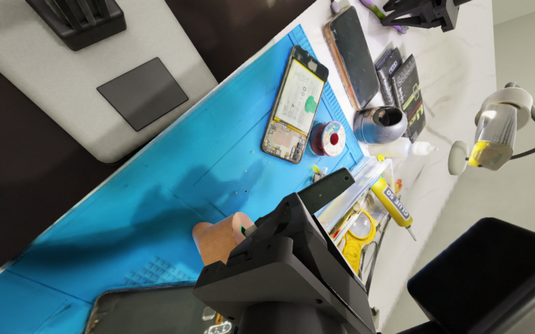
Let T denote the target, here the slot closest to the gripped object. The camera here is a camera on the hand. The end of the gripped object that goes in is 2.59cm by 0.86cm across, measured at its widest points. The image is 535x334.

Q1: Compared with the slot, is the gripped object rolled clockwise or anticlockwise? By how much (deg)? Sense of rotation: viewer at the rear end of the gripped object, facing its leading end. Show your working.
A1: Across its leading end, its midline runs from (243,232) to (254,246)
Matched to the slot, that would run from (243,234) to (254,244)
So it's rolled about 22° clockwise
Answer: 22° clockwise

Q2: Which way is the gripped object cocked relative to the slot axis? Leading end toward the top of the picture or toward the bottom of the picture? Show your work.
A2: Leading end at (248,239)
50 mm back along its center line: (288,214)
If it were straight, that would be at (291,219)
The difference has a component of 5.5 px toward the top of the picture
At about 1.06 px/mm, that's 5.5 / 1.06 = 5.2 mm
Its rear end leans asin(5.2 / 50) = 6° that way, so its leading end points toward the bottom of the picture
Answer: Down

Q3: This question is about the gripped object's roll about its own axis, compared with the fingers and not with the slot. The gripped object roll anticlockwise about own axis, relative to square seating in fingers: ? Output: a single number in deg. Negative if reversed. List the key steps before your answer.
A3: Across its leading end, its midline runs from (243,232) to (254,246)
Square in the fingers, that would run from (243,234) to (254,245)
So it's rolled about 16° clockwise
Answer: -16

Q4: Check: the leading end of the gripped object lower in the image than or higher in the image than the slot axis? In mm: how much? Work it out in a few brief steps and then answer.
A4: Leading end at (248,239), slot at (248,236)
Gap along the axis ≈ 3.7 mm
Pushed straight in, it lands at (246,241)
Its miss has a component of 3.2 px toward the bottom of the picture
Scale that way ≈ 0.98 px/mm
Offset = 3.2 / 0.98 = 3.3 mm
Answer: 3.3 mm lower

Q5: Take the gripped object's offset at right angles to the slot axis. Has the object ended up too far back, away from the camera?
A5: No

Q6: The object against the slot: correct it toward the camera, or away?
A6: away
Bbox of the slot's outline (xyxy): [241, 225, 255, 246]
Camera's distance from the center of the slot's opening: 22.5 cm
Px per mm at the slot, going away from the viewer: 0.4
